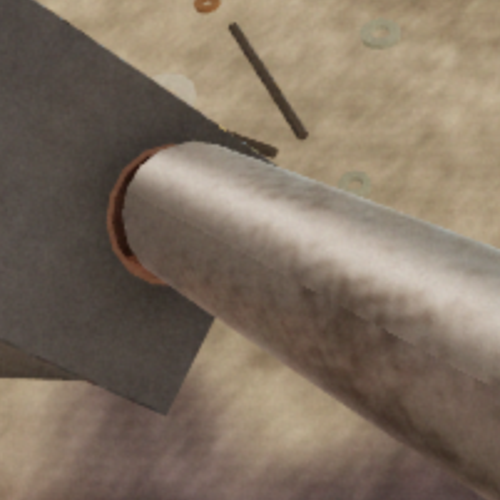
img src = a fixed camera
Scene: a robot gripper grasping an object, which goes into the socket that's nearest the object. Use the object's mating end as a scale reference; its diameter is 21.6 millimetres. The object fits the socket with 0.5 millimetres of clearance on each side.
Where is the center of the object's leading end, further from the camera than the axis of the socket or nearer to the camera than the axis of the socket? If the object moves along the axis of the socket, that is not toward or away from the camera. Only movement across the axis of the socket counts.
Nearer

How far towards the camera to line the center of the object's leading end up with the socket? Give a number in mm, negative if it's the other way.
-6

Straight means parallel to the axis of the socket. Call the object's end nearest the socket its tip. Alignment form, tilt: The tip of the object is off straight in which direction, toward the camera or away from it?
The tip is off straight by 3° toward the camera.

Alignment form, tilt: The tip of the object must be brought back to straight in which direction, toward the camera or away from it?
The tip must be brought back 3° away from the camera.

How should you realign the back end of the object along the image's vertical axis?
Tilt it up

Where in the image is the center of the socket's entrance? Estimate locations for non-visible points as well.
(173, 215)

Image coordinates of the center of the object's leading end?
(181, 207)

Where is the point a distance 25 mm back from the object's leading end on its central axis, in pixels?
(268, 252)

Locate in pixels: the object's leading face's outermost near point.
(122, 193)

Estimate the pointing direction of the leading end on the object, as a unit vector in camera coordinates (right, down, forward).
[-0.57, -0.29, 0.77]

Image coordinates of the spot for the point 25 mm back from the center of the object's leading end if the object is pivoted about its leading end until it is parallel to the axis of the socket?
(266, 226)

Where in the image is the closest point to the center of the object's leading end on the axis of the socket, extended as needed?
(213, 225)

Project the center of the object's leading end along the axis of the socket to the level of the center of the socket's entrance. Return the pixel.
(142, 198)
